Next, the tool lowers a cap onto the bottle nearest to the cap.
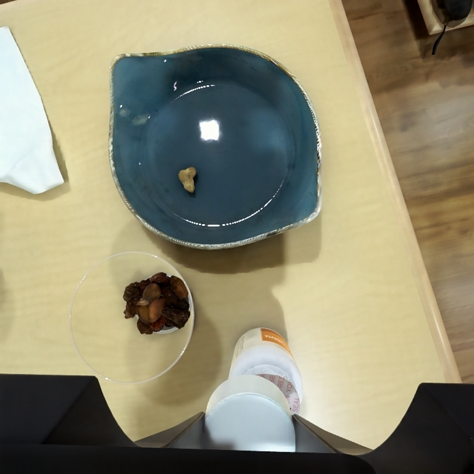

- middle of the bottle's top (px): (267, 405)
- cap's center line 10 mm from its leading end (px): (248, 430)
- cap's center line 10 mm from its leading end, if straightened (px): (247, 428)
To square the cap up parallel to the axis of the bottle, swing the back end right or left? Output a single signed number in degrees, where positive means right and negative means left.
-1
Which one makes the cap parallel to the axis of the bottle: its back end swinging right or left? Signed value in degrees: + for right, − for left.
-1
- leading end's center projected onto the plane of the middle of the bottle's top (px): (248, 403)
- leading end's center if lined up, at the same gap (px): (268, 420)
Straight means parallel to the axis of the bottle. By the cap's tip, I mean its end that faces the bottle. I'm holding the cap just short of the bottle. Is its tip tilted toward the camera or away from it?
Toward the camera.
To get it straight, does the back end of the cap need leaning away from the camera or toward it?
Toward the camera
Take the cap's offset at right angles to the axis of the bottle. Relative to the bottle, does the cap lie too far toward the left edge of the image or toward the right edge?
It lies too far toward the left edge.
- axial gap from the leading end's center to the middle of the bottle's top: 14.0 mm
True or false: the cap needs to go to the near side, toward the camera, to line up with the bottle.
False
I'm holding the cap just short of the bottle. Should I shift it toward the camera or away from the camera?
I should shift it away from the camera.
